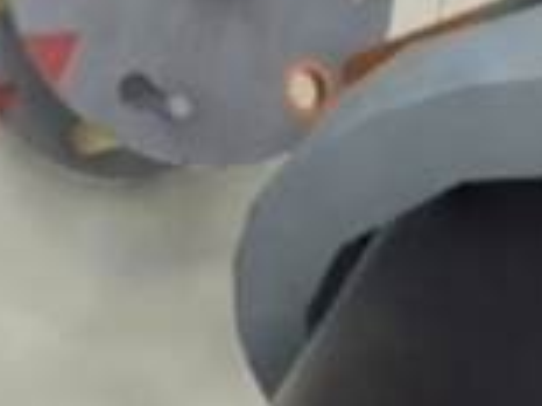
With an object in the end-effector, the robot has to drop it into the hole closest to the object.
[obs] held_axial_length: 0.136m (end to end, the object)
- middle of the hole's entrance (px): [308, 88]
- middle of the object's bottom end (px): [352, 76]
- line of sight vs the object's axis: 33.7 degrees
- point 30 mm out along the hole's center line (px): [359, 73]
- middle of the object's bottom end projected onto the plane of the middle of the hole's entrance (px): [319, 85]
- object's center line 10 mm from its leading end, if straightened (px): [371, 70]
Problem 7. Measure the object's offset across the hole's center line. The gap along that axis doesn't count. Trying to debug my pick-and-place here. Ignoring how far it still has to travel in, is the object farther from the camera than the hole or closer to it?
Farther
